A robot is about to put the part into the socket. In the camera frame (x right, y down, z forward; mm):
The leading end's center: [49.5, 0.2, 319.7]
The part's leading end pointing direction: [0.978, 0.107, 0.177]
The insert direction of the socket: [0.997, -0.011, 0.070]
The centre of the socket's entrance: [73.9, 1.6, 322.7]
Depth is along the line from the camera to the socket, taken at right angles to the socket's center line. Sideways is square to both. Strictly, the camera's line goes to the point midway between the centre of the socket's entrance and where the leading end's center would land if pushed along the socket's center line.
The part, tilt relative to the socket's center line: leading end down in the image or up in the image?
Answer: Down

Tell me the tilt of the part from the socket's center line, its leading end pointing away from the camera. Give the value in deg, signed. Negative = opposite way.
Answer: +6

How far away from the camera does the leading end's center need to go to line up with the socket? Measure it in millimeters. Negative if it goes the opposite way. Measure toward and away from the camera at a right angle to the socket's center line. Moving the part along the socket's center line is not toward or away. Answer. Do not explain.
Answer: +1.3

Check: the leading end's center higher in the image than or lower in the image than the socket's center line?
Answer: Higher
